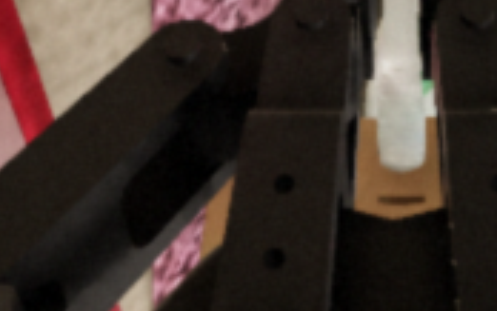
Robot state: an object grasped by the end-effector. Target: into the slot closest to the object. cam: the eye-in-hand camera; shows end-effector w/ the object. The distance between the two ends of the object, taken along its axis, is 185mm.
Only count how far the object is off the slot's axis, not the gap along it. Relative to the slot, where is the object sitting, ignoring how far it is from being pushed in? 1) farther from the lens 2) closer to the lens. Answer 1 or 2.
1
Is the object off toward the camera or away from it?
away
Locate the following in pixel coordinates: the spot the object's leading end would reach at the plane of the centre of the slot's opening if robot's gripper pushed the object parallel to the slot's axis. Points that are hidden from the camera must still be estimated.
[403, 188]
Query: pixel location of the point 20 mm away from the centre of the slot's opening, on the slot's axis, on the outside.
[399, 168]
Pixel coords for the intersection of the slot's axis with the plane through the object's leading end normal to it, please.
[400, 182]
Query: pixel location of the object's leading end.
[402, 169]
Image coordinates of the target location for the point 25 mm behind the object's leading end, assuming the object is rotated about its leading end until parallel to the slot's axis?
[399, 126]
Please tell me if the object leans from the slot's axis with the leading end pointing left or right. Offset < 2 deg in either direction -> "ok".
ok
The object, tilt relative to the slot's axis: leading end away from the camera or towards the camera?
away
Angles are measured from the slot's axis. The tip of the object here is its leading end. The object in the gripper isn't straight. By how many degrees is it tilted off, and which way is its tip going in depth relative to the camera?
7°, tip away from the camera
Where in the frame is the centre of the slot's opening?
[401, 200]
